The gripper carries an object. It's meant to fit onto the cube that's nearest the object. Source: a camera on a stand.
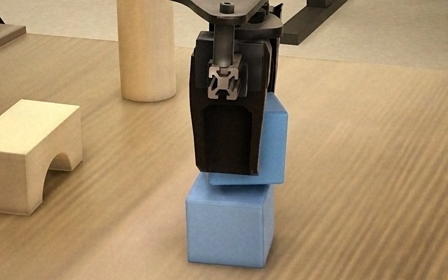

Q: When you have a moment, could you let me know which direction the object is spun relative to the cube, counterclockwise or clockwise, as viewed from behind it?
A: Counterclockwise
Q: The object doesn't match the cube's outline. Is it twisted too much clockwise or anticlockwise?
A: anticlockwise
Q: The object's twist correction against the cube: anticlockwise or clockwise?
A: The twist correction is clockwise.
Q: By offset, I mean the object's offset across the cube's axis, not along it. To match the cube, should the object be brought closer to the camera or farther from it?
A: Closer
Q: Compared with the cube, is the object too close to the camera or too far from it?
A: Too far
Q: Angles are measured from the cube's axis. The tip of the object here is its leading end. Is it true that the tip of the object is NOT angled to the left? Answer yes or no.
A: no
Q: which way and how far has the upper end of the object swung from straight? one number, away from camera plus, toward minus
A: +3.0°
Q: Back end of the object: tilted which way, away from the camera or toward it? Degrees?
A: Away from the camera, 3.0°
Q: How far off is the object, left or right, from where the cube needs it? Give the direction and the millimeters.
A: 3 mm right
